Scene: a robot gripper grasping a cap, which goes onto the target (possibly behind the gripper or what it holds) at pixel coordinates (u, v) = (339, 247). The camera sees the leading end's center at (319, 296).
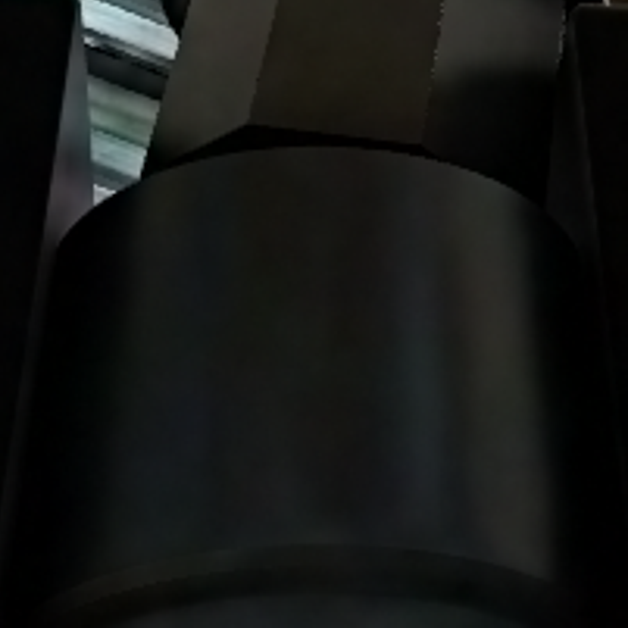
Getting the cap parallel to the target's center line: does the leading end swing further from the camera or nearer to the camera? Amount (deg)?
1° nearer
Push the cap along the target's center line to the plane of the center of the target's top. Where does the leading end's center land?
(334, 223)
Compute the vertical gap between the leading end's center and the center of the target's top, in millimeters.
4.1
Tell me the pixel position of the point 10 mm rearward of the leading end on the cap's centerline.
(315, 502)
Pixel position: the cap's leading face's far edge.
(296, 421)
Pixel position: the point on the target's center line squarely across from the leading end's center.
(324, 320)
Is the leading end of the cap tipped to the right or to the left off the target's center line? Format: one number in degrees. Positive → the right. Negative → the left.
-10
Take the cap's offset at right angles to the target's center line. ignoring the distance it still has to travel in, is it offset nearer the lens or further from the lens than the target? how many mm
nearer the lens, 2.2 mm
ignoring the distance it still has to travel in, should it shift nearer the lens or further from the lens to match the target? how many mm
further from the lens, 2.2 mm
